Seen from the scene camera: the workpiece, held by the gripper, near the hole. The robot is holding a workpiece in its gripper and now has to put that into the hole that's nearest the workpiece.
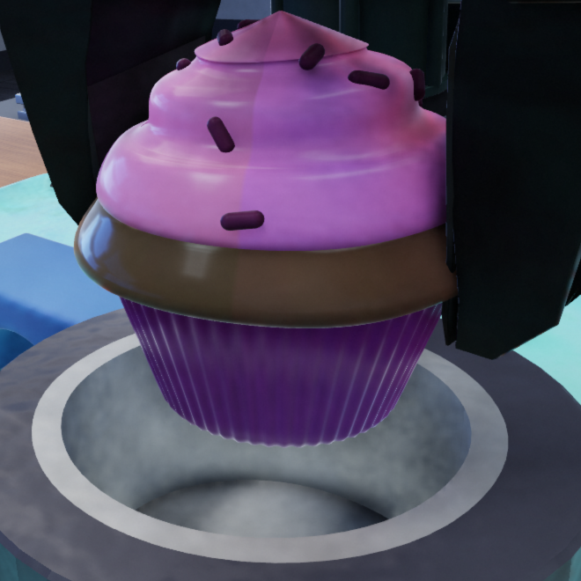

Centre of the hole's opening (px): (255, 411)
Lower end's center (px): (275, 391)
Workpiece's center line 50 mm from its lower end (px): (278, 16)
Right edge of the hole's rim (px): (467, 415)
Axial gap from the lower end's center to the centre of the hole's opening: 3 mm
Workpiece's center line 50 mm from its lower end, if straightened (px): (269, 18)
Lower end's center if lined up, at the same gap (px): (254, 393)
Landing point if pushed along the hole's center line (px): (275, 410)
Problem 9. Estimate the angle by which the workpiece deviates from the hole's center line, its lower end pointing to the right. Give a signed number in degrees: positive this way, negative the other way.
-1
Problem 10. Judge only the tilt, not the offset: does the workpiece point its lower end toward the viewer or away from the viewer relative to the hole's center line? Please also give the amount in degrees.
Toward, 1°
